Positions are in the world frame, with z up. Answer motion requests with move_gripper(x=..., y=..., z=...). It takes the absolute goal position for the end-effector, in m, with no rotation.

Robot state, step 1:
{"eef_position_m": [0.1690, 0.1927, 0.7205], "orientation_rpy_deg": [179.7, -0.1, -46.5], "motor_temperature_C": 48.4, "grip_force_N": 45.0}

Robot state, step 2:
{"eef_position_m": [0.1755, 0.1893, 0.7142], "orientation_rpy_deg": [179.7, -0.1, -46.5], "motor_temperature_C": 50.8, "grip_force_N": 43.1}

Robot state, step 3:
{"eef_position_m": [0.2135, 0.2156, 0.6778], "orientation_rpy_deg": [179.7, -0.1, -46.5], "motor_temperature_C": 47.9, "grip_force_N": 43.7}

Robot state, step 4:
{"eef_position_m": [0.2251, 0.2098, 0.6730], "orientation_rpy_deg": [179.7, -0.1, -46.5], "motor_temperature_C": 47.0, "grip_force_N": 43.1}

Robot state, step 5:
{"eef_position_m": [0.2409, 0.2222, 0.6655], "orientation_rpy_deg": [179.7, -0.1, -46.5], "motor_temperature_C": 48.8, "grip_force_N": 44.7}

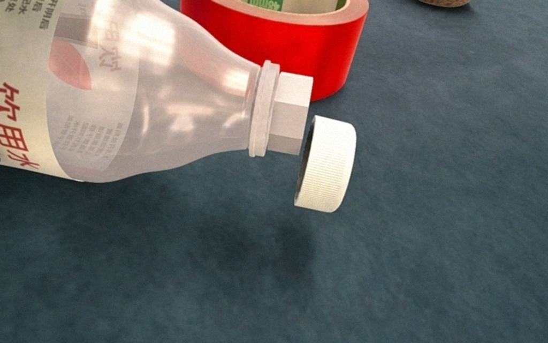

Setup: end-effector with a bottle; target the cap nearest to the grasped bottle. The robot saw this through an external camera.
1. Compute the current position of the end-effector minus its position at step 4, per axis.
[0.0158, 0.0124, -0.0075]
